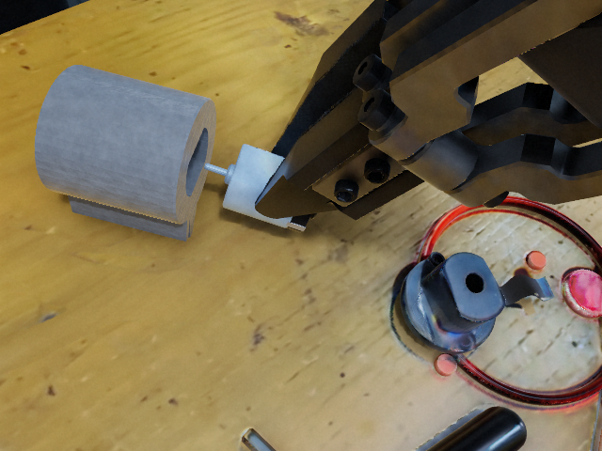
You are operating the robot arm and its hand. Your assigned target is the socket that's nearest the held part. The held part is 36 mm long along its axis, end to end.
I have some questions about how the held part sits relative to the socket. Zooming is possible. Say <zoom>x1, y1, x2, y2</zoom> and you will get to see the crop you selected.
<zoom>180, 100, 300, 220</zoom>
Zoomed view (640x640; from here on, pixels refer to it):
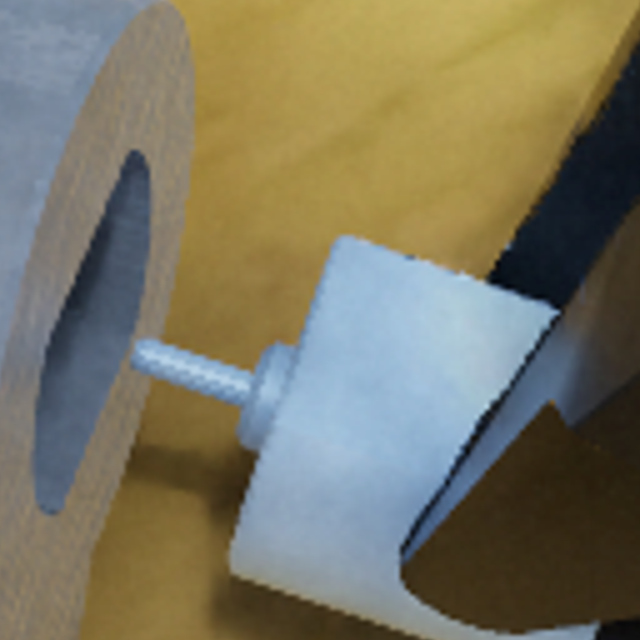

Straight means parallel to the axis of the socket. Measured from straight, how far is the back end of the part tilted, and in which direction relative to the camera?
7°, away from the camera

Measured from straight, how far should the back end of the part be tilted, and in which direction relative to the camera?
7°, toward the camera

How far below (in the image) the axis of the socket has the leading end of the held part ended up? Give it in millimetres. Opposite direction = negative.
0

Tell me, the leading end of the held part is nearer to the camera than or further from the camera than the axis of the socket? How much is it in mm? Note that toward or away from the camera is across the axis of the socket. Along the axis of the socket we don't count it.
0 mm

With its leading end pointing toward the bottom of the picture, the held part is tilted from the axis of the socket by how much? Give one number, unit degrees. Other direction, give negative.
-4

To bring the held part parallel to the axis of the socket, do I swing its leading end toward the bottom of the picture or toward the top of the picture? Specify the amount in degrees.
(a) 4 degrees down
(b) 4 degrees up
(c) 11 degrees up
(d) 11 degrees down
a

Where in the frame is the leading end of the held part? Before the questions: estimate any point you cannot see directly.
(134, 352)

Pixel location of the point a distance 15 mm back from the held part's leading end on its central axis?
(391, 439)

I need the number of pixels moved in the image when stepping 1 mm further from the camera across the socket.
4.0

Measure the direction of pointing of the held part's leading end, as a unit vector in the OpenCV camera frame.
[-0.94, -0.31, -0.12]

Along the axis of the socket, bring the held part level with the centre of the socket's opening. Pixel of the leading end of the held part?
(93, 341)
